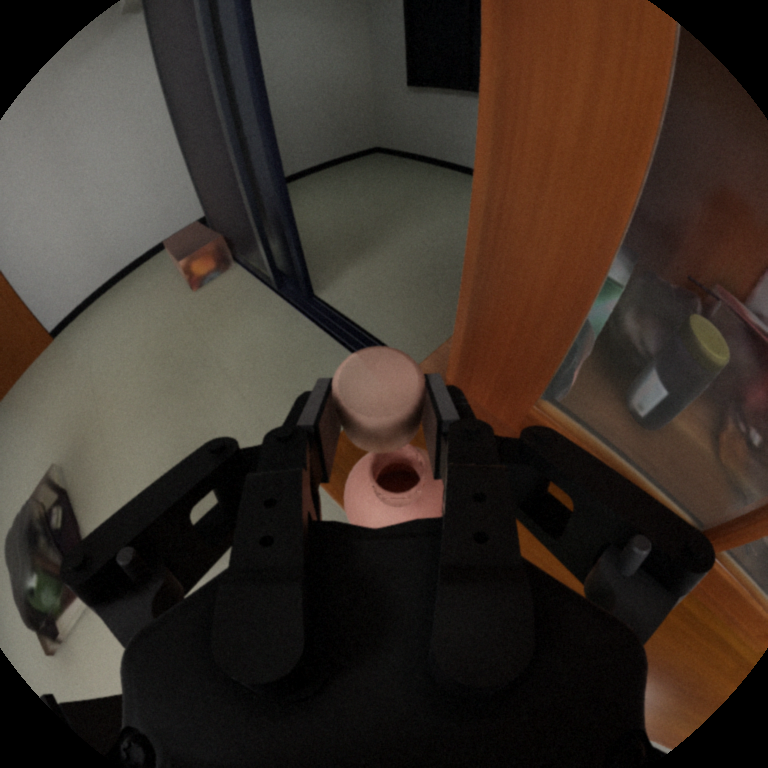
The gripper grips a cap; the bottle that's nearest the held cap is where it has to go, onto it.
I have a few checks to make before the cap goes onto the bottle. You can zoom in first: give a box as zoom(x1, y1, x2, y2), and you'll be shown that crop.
zoom(290, 350, 460, 520)
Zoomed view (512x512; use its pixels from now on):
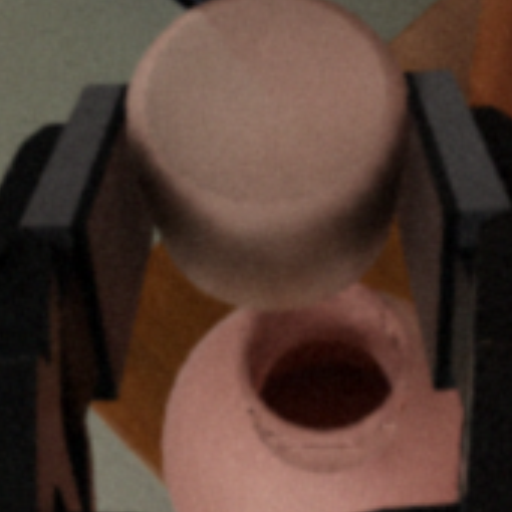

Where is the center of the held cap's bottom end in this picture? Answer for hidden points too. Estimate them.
(274, 196)

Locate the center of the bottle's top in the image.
(323, 356)

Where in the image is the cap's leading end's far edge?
(265, 93)

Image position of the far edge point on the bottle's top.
(315, 275)

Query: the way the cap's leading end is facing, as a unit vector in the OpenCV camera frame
[0.03, 0.51, 0.86]

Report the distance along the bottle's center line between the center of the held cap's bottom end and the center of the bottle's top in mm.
36 mm

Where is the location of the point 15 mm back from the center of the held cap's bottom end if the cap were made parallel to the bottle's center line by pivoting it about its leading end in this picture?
(267, 139)

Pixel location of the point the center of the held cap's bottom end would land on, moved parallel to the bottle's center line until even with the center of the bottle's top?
(287, 297)

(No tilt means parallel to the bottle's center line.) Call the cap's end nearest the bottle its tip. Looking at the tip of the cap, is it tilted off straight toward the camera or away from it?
Away

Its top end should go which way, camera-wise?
Away from the camera.

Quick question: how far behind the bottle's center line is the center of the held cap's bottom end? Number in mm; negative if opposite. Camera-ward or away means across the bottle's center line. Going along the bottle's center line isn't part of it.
11

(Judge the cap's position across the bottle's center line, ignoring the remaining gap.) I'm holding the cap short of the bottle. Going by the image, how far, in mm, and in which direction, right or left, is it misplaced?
5 mm, left

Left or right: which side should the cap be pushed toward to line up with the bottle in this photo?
right

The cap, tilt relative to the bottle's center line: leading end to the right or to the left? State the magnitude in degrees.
1 deg left
